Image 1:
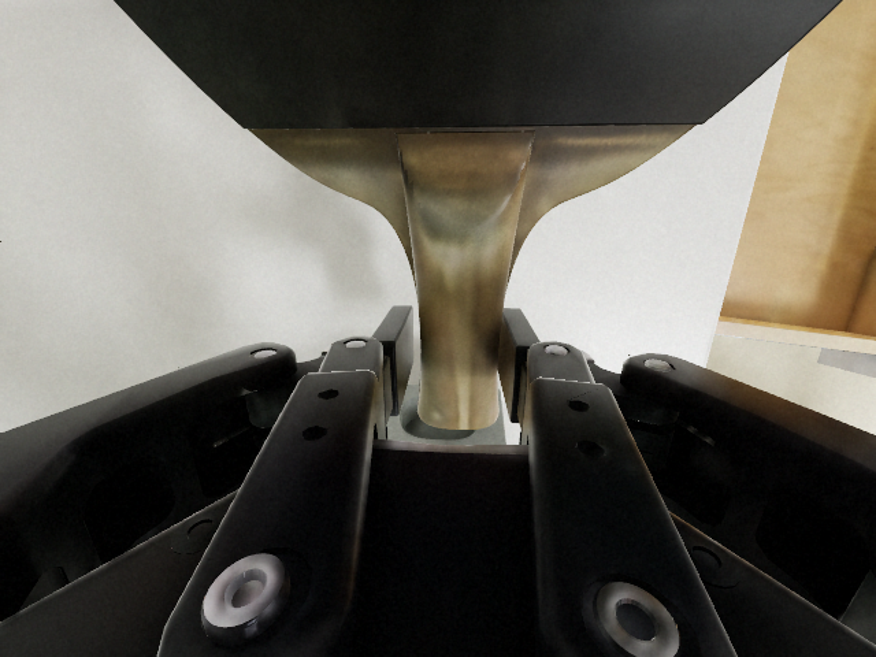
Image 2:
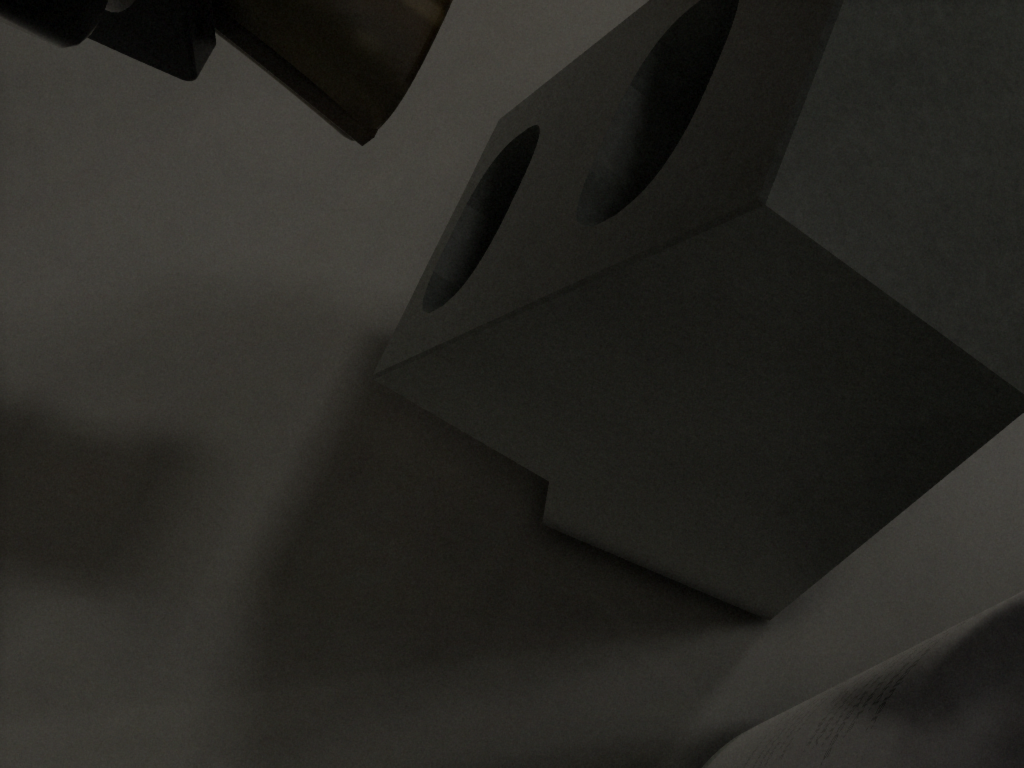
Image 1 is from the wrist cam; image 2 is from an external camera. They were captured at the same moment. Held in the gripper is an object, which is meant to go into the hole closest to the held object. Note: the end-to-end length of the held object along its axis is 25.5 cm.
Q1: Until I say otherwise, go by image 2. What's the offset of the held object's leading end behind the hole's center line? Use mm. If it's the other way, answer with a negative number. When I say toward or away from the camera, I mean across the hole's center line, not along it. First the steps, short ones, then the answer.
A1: Image 2: leading end at [411, 60], hole at [479, 218]
Image 1: leading end at [457, 409], hole at [439, 415]
Let g be the gap along the axis, d the offset away from image 2's camera, and s the offset downward in image 2
s ≈ -15.3 mm
In image 2 it looks 22.5 mm out along the axis: 0.97 g + 0.23 d + 0.01 s = 22.5
In image 1 it looks 7.5 mm across the axis (right is positive): 0.53 d - 0.85 s = 7.5
Solving: g = 25.8 mm, d = -10.4 mm
=> -10.4
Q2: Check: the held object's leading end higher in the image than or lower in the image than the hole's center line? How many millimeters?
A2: higher, 15.3 mm
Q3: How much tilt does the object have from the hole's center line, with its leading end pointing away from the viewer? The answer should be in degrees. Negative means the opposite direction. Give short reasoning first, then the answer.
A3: If it were straight, the object would be seen about 83° from end-on
It's seen about 79° from end-on
Its tail end leans 83 - 79 = 4° toward the viewer, so its leading end points away from the viewer
=> +4
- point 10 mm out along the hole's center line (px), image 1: [439, 402]
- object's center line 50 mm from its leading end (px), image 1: [460, 313]
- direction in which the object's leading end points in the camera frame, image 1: [0.02, 0.75, 0.66]
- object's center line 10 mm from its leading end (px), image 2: [358, 22]
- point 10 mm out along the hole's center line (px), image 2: [432, 187]
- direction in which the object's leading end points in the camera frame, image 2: [0.79, 0.48, 0.39]
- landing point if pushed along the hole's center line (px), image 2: [541, 150]
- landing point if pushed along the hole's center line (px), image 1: [455, 446]
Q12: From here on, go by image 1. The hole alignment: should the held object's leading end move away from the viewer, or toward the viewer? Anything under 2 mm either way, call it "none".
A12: away
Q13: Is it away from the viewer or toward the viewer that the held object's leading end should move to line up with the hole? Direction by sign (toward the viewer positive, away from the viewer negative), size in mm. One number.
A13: -16.6
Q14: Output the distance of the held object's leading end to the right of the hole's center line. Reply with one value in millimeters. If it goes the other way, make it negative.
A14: +8.1
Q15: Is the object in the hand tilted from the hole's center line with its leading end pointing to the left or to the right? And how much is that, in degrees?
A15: right, 1°
